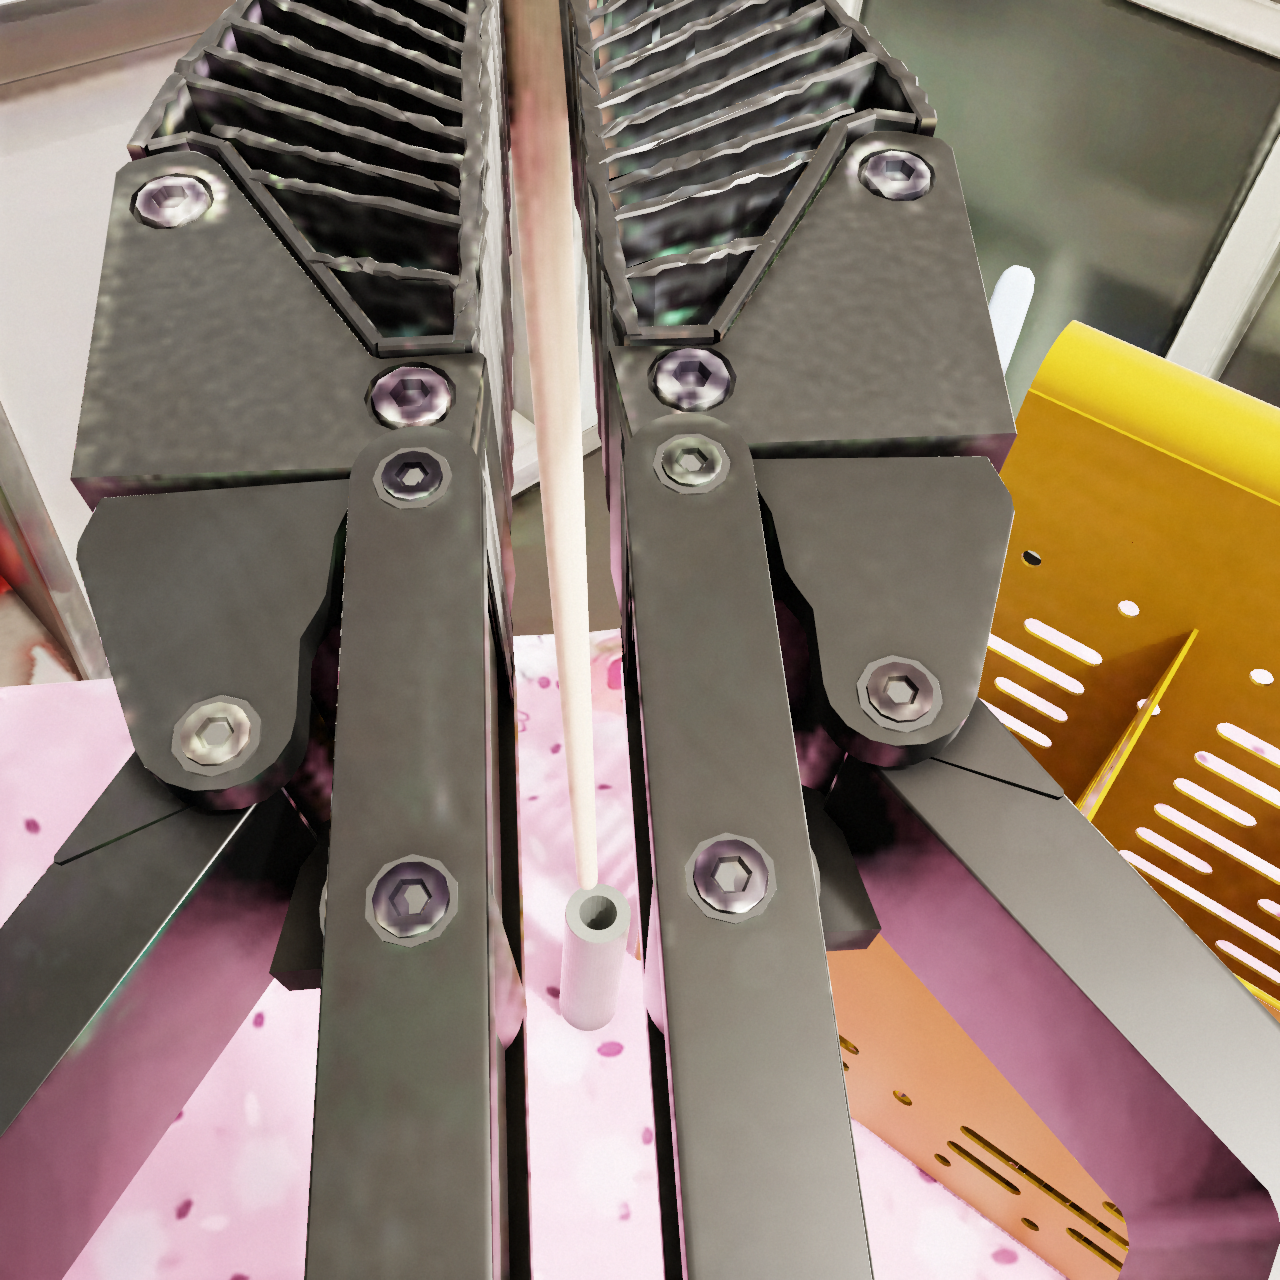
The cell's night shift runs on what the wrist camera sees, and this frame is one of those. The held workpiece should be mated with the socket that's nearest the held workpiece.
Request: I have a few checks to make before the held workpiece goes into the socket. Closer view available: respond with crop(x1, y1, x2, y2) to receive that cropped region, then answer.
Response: crop(500, 780, 670, 950)
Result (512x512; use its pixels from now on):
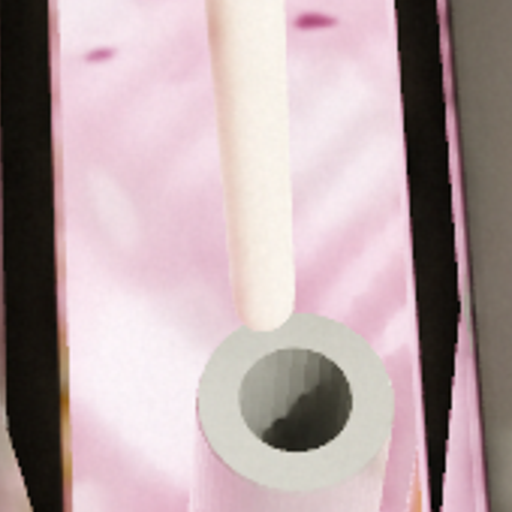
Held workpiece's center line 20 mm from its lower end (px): (254, 168)
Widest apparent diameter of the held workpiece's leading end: 60 px
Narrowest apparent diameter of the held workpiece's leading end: 53 px
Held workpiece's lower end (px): (264, 310)
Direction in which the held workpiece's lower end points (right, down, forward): [0.00, 0.65, 0.76]
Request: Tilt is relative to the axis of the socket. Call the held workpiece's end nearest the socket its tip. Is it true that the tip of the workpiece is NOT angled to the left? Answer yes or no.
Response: yes
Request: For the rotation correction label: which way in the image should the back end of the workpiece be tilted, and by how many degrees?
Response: Right, 4°
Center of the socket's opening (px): (295, 399)
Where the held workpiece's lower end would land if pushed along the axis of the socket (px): (258, 373)
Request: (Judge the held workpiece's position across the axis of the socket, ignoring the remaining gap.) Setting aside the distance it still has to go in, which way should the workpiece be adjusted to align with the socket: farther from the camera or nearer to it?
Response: Nearer
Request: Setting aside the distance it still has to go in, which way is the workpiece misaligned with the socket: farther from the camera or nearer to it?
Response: Farther
